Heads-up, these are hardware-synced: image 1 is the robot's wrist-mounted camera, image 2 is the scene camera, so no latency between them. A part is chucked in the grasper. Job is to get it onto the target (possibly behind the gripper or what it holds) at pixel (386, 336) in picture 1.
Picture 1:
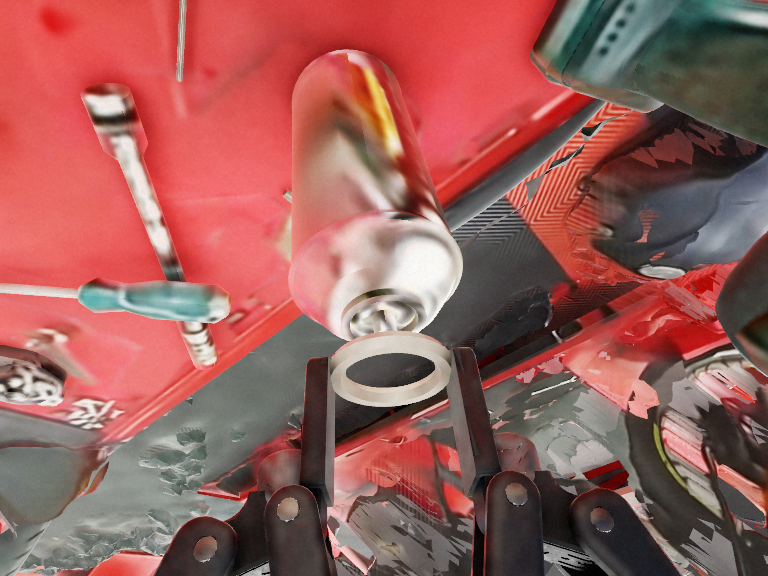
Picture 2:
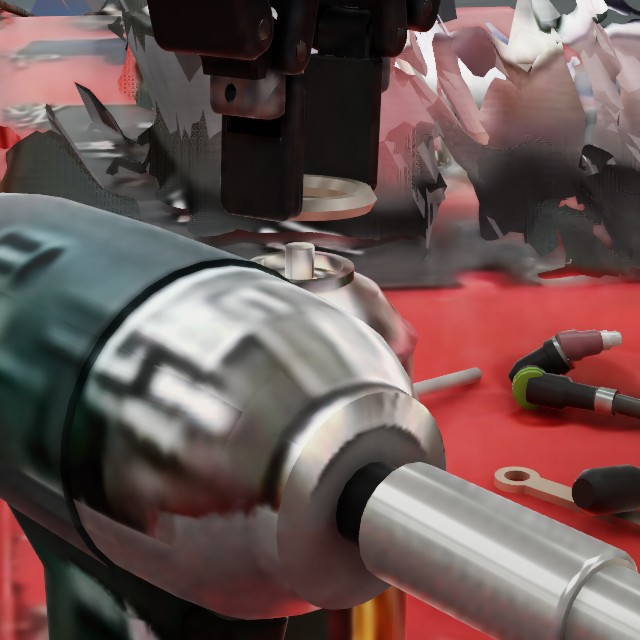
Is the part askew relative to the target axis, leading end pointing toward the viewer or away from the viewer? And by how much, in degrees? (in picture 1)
toward, 1°

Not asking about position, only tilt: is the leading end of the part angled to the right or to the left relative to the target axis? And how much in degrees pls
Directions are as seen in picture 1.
right, 4°

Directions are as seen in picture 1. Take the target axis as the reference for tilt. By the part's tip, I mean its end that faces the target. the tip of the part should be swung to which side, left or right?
left
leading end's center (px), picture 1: (389, 364)
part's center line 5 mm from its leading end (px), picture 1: (391, 378)
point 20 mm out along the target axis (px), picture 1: (395, 388)
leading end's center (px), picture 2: (300, 206)
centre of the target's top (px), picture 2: (299, 246)
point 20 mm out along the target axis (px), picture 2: (300, 175)
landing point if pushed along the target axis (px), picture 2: (300, 245)
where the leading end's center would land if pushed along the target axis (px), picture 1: (385, 336)

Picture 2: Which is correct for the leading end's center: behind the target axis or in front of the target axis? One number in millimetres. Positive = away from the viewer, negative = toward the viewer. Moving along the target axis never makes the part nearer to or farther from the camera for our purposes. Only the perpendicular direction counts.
0.4
